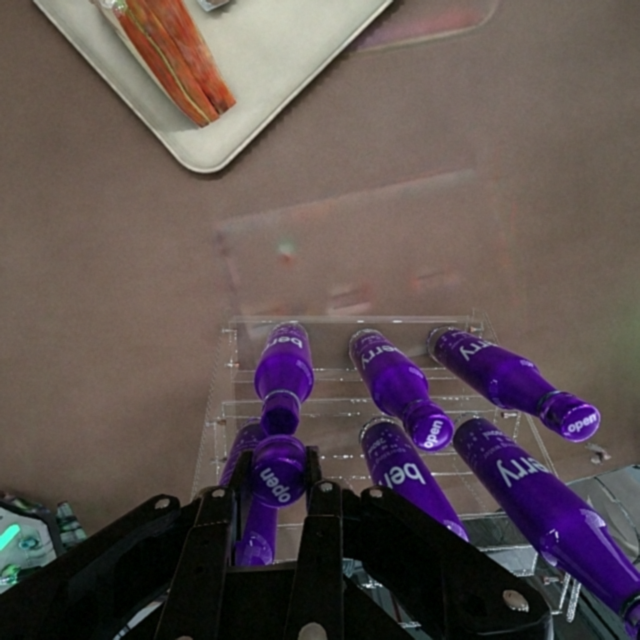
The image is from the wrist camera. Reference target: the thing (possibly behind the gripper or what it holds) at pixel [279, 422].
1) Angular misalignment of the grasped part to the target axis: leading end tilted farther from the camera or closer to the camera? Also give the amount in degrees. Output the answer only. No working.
1 degree farther
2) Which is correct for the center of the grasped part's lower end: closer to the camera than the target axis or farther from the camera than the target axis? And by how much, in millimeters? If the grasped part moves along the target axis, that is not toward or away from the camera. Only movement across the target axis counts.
4.1 mm farther
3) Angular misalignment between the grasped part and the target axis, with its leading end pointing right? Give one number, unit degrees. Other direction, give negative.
1
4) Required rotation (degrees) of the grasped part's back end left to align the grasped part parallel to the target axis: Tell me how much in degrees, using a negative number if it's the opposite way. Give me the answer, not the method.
-1
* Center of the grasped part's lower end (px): (280,459)
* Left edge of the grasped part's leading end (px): (252,457)
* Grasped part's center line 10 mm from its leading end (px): (279,472)
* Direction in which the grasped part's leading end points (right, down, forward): [-0.07, -0.19, 0.98]
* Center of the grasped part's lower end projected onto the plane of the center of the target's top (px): (283,428)
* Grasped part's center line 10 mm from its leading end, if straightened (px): (279,473)
